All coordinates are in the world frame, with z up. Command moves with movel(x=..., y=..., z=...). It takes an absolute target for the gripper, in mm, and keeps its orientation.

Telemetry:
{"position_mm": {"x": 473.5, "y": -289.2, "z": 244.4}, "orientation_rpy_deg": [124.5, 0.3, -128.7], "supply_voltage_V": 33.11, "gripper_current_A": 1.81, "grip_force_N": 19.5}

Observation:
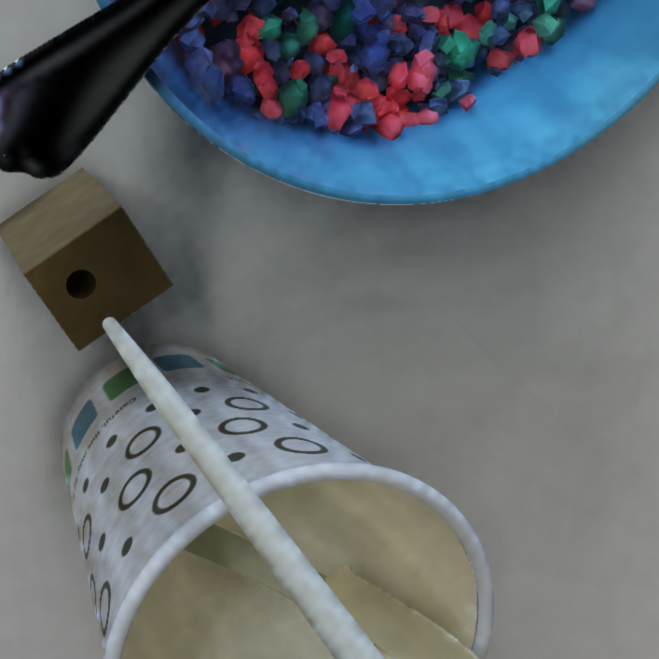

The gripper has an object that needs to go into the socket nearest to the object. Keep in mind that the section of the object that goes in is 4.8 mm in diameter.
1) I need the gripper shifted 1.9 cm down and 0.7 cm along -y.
movel(x=473.5, y=-296.2, z=225.4)
